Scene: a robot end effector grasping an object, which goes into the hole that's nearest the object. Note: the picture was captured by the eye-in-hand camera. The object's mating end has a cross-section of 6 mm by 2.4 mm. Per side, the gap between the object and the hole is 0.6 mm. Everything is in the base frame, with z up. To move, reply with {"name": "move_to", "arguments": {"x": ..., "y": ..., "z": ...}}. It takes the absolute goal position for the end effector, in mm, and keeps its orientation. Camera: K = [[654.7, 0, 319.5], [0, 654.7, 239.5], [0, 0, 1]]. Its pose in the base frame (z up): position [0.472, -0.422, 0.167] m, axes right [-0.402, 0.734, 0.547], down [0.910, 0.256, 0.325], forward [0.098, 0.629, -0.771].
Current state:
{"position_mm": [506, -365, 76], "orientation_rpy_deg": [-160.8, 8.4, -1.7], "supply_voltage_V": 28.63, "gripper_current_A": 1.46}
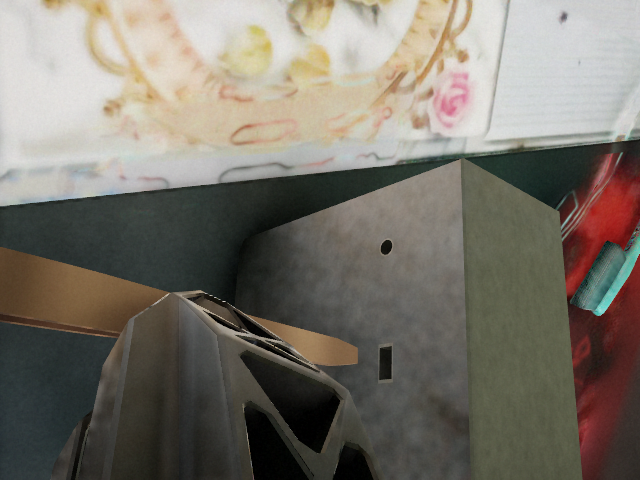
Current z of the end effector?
76
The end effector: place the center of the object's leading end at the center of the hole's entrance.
{"name": "move_to", "arguments": {"x": 507, "y": -352, "z": 73}}
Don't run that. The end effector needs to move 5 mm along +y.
{"name": "move_to", "arguments": {"x": 506, "y": -360, "z": 76}}
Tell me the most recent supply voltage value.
28.63 V
